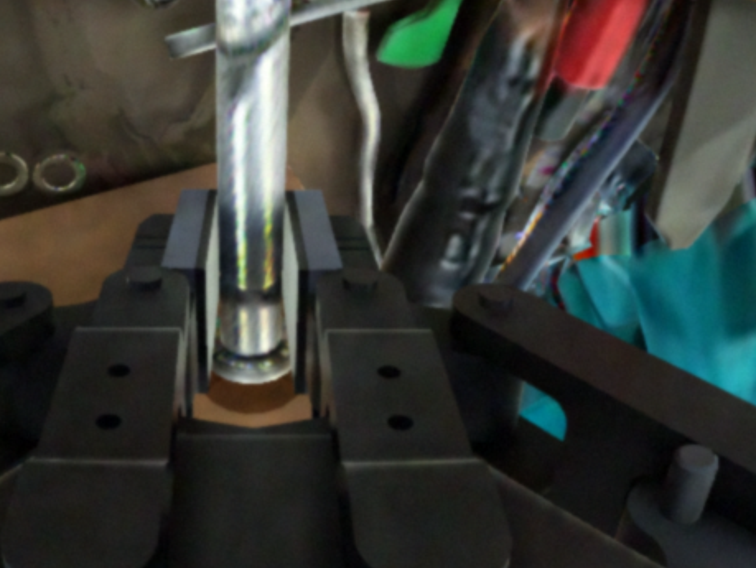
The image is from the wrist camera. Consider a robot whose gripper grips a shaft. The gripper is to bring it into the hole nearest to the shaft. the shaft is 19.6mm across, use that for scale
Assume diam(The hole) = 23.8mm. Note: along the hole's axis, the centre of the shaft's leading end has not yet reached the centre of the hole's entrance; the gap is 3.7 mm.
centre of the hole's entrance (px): (251, 365)
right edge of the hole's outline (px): (309, 363)
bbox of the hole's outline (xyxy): [194, 320, 308, 414]
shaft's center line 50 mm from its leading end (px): (251, 132)
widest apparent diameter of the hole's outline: 114 px
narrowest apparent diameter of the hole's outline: 93 px
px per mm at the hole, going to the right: 4.8
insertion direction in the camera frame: [-0.01, 0.76, 0.65]
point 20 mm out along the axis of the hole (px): (249, 304)
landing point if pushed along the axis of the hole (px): (250, 364)
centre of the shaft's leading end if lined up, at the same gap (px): (251, 355)
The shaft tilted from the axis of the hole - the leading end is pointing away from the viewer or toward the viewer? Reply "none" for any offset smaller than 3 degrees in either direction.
toward
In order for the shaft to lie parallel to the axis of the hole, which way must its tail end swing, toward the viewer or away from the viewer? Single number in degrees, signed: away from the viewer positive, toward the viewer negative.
-13
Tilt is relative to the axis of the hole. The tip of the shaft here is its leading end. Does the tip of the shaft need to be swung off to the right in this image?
Yes.
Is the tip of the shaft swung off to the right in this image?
No.
